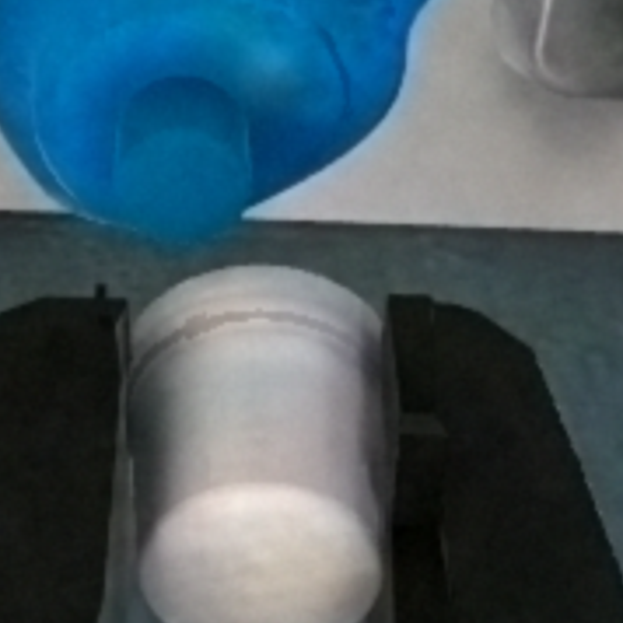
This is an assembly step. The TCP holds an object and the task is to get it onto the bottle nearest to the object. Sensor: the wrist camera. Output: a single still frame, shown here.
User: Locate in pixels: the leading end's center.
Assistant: [258, 375]
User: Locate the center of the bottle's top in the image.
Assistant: [182, 190]
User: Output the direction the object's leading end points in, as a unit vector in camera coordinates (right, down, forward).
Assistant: [0.03, -0.58, 0.81]
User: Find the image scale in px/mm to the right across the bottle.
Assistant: 9.0
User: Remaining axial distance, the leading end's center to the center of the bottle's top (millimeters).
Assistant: 38 mm
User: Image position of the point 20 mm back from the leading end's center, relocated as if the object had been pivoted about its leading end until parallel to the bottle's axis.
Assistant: [267, 539]
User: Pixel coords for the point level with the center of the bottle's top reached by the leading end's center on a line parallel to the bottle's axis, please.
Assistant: [245, 156]
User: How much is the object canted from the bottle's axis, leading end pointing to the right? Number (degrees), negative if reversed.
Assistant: +2
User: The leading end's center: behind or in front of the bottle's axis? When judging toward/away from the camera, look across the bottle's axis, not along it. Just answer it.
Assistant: in front
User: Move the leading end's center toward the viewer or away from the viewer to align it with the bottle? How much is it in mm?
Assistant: away, 4 mm
